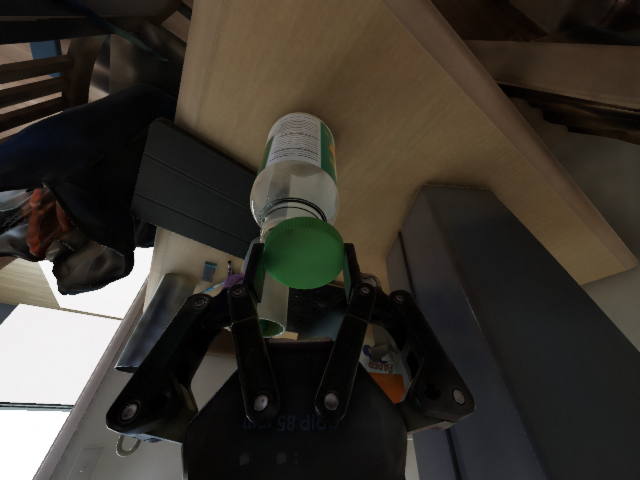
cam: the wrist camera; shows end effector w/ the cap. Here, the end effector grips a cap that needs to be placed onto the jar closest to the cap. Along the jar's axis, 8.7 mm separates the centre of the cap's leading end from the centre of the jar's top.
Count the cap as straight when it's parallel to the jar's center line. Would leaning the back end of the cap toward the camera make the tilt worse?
Yes

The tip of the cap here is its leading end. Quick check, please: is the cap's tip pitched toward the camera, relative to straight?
No

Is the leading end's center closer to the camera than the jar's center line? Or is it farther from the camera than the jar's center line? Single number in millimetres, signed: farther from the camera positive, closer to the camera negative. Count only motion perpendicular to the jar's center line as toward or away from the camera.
-3.9

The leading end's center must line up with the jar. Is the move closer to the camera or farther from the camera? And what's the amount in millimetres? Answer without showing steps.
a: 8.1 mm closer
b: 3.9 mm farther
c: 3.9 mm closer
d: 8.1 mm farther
b

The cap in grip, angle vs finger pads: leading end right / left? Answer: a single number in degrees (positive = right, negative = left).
0

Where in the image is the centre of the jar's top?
(291, 244)

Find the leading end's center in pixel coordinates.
(304, 251)

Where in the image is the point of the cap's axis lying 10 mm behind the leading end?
(304, 259)

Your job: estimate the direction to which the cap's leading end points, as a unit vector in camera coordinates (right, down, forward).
[-0.03, -0.58, 0.81]

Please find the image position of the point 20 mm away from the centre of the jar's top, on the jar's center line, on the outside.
(289, 265)

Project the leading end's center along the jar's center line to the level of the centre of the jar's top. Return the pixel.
(305, 242)

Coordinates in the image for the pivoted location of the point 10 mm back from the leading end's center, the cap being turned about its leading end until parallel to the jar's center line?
(304, 262)
